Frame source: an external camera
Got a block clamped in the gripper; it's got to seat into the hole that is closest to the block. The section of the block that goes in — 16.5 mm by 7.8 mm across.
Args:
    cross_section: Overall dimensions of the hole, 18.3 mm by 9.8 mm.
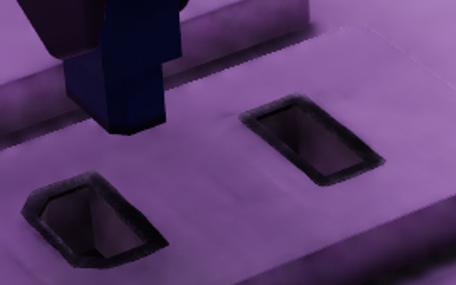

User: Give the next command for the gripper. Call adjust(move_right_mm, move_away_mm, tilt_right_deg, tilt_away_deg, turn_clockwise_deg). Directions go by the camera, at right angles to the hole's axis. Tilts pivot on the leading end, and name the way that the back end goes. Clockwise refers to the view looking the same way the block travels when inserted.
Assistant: adjust(-5.3, -5.3, 0, 0, 1)
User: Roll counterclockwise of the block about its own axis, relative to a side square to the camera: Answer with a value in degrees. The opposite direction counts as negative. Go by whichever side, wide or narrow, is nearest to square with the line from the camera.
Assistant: 26
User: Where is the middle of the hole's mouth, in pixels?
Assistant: (87, 223)
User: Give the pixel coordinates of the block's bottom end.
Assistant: (112, 105)
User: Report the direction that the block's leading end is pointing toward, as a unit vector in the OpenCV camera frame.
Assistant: [0.06, 0.80, 0.60]
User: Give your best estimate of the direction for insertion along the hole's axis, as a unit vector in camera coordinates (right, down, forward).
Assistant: [0.07, 0.79, 0.61]
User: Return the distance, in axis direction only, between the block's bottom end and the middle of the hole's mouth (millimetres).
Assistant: 16
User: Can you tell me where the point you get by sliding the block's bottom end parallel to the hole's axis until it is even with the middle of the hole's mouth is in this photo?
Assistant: (122, 198)
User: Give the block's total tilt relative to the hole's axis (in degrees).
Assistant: 0
